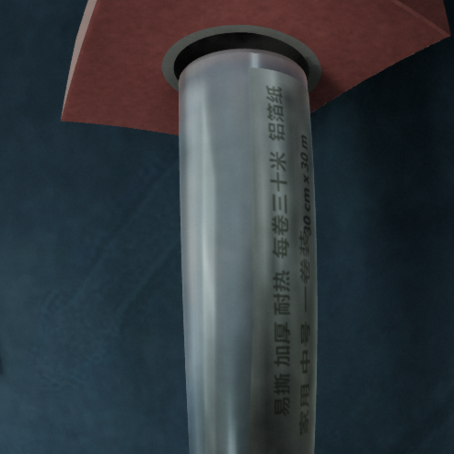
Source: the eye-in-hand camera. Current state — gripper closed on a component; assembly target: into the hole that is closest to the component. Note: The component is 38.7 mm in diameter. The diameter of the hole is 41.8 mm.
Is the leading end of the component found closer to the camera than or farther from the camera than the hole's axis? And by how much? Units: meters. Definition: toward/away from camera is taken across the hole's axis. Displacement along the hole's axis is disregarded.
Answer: Closer, 0.0026 m
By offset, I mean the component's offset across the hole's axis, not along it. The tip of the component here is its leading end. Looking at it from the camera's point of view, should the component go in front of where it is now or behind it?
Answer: behind
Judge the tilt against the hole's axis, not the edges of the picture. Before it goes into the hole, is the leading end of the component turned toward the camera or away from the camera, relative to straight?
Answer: toward
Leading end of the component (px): (242, 76)
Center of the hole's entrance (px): (241, 71)
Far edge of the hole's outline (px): (240, 103)
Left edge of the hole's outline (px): (173, 71)
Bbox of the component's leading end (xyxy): [180, 45, 304, 101]
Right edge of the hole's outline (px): (309, 77)
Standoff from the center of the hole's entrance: 0.0039 m
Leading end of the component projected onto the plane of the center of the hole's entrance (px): (242, 67)
